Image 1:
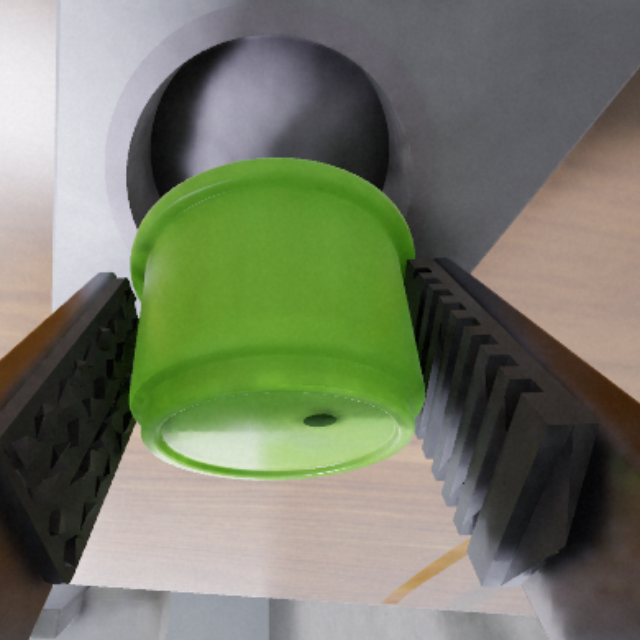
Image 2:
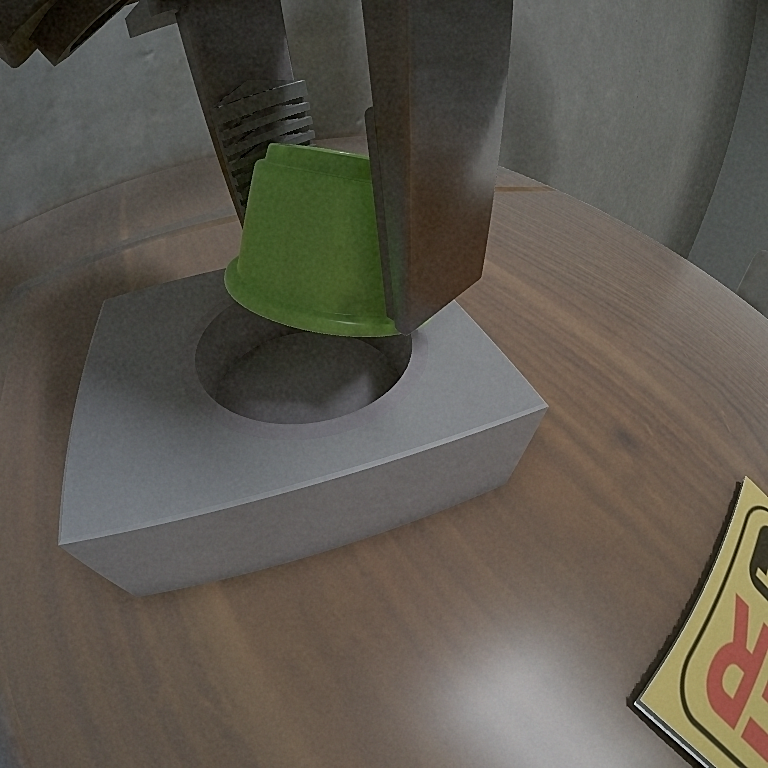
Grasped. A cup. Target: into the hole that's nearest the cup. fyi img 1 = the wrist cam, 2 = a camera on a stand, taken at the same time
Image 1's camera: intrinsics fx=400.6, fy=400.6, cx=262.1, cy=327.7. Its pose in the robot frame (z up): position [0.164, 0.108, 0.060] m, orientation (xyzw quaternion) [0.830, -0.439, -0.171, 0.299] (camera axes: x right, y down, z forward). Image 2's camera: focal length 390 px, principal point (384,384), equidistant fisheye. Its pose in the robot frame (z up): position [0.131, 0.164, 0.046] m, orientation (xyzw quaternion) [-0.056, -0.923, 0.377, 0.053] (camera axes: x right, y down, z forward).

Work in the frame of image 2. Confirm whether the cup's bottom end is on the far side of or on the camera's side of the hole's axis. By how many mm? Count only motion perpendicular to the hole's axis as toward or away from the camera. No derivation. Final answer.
5.8 mm to the far side

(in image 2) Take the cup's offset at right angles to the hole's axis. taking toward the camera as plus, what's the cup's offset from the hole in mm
-5.8 mm

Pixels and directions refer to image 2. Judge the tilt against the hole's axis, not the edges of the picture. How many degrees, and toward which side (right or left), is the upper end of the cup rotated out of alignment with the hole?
11° to the right

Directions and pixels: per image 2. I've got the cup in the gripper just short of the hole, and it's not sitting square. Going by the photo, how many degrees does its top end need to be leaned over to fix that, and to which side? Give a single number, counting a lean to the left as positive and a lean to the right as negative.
11°

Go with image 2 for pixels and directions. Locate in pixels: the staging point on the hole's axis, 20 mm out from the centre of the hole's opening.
(295,263)

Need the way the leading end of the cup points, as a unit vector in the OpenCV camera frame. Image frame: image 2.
[-0.22, 0.81, 0.55]

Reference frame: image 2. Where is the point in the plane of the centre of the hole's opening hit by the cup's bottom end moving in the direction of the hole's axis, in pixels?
(332,321)

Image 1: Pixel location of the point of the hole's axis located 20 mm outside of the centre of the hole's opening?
(266,262)

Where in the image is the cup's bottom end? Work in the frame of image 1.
(271,279)

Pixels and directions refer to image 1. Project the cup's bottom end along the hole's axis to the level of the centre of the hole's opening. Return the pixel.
(271,252)

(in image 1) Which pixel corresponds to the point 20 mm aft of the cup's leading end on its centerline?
(274,375)

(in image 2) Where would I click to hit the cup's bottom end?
(330,286)

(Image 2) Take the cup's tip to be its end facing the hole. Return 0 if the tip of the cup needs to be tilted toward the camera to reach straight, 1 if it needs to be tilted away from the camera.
1

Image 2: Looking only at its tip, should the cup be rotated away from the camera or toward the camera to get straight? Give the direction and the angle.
Away from the camera, 9°

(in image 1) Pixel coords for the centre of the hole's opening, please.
(268,207)

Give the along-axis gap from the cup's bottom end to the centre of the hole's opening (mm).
10.2

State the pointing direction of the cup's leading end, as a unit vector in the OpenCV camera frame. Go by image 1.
[-0.01, -0.82, 0.57]

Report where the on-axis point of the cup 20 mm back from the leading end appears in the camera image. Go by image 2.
(346,204)

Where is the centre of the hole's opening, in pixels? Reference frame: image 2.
(301,337)

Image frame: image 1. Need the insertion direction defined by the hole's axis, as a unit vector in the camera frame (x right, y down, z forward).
[0.02, -0.65, 0.76]

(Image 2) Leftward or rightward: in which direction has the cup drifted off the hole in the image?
Rightward

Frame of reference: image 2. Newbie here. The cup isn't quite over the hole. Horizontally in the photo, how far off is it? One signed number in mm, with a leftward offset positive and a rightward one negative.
-7.7 mm

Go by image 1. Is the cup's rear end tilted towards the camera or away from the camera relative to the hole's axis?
away

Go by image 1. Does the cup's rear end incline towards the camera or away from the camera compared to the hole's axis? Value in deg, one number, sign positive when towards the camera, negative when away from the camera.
-15

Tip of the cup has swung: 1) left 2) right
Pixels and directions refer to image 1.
1

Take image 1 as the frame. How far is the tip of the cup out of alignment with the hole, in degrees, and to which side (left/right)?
2 degrees, left
